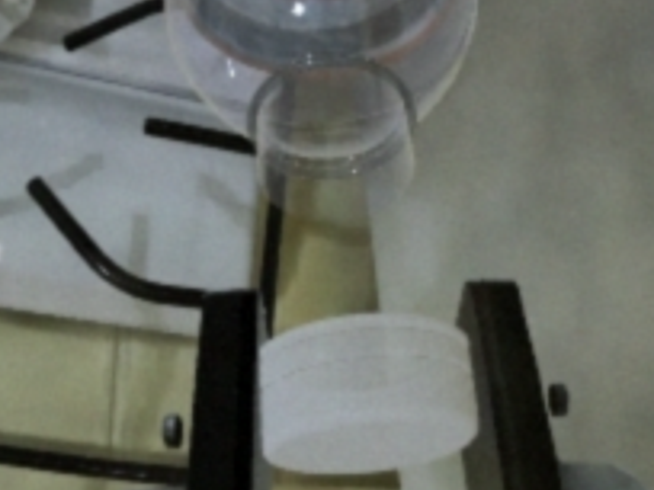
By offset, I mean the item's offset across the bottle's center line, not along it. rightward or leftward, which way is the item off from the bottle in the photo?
rightward
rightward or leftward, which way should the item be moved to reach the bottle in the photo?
leftward
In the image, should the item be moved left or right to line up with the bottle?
Left
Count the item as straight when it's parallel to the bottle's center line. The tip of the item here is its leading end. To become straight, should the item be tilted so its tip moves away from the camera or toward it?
It should be tilted so its tip moves away from the camera.
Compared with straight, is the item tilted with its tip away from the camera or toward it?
It's tilted with its tip toward the camera.
